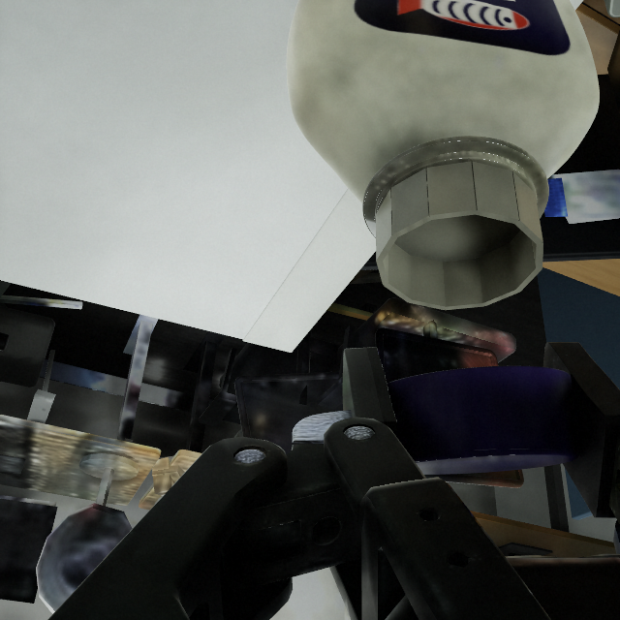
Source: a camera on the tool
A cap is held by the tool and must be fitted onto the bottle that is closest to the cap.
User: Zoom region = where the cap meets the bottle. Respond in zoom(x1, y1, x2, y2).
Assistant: zoom(240, 160, 620, 540)
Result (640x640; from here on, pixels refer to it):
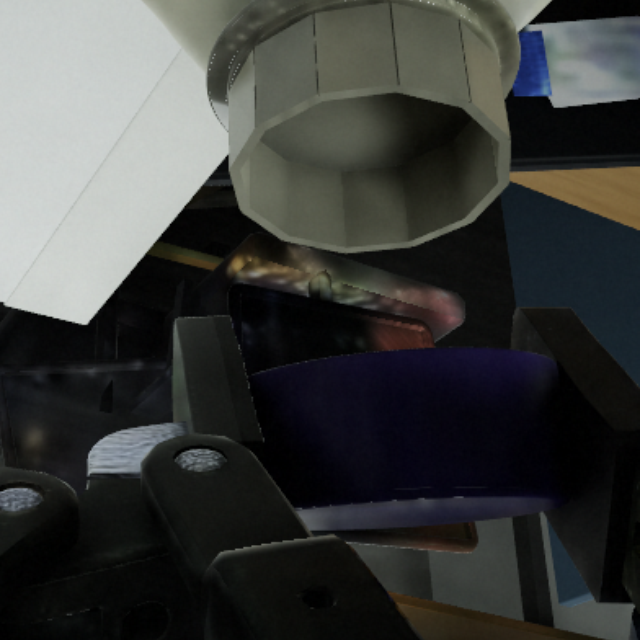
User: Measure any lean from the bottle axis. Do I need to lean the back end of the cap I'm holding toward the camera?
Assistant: Yes.
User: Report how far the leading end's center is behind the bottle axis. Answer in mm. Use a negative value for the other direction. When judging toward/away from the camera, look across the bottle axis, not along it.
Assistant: 14
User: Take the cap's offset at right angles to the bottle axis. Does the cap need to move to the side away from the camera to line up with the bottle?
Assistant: No
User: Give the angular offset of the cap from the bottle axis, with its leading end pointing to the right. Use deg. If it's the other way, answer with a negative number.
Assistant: -1
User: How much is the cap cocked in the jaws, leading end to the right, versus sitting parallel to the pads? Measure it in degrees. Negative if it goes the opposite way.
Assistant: 0
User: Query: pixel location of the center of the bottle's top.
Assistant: (369, 176)
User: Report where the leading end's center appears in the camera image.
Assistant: (387, 379)
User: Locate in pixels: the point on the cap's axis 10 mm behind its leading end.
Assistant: (394, 459)
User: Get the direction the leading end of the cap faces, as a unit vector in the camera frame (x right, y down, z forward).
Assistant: [-0.03, -0.96, 0.29]
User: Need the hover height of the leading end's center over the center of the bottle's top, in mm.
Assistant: 21
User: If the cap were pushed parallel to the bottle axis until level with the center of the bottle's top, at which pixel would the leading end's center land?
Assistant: (375, 238)
